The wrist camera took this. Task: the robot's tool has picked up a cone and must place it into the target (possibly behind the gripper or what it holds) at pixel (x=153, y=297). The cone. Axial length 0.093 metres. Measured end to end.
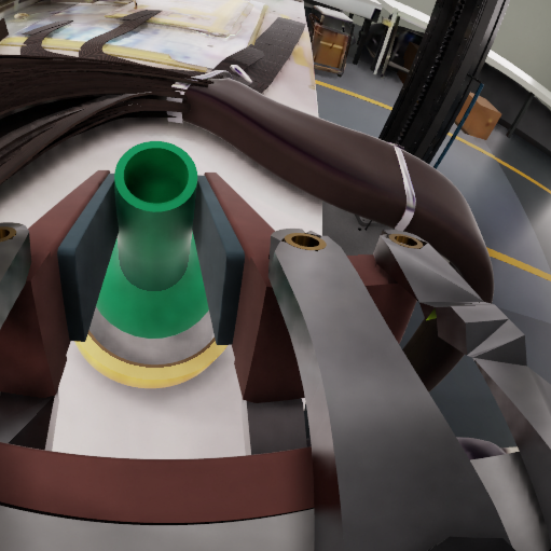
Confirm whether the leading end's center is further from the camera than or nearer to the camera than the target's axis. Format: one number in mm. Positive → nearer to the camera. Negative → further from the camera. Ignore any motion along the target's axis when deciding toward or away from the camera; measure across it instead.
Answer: -6.5

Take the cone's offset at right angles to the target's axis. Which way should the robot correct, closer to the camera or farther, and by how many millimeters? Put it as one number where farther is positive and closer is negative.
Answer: -6.5 mm

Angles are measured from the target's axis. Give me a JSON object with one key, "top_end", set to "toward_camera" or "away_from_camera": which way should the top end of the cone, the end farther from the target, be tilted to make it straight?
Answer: {"top_end": "away_from_camera"}

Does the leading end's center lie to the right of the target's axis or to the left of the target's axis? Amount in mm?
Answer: left, 0.6 mm
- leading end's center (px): [153, 272]
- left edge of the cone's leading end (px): [87, 267]
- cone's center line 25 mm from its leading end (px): [154, 257]
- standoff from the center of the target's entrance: 15.9 mm
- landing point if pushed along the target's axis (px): [152, 287]
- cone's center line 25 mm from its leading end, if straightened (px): [155, 243]
